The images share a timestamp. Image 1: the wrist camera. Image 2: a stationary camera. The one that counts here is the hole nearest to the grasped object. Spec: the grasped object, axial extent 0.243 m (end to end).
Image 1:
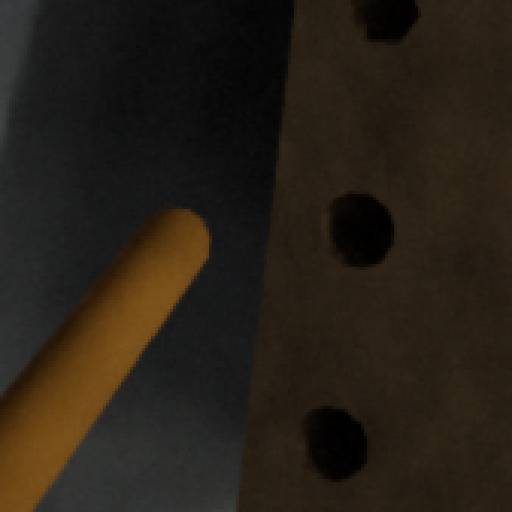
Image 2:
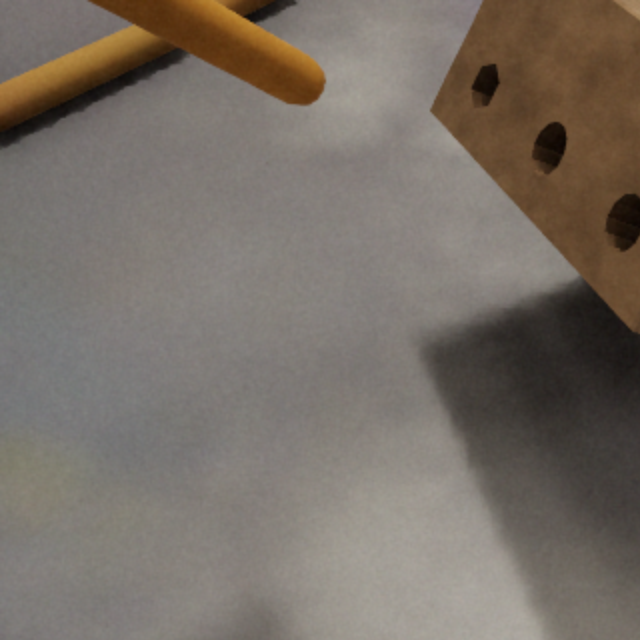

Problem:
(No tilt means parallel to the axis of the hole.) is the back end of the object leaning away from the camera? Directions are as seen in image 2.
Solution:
no
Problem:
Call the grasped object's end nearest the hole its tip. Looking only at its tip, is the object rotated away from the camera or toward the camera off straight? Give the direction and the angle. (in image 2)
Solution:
Away from the camera, 15°
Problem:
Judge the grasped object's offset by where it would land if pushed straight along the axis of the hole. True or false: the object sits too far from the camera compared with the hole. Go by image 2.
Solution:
True
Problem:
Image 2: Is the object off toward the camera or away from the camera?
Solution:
away from the camera
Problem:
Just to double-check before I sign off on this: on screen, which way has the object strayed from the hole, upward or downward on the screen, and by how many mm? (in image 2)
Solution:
Downward, 3 mm
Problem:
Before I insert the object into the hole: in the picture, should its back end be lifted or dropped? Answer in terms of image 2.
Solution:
Dropped
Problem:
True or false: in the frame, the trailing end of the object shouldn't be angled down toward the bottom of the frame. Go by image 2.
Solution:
False
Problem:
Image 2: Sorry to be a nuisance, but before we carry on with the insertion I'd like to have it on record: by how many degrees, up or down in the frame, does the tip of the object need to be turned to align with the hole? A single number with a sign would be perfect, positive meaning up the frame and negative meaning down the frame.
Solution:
+7°
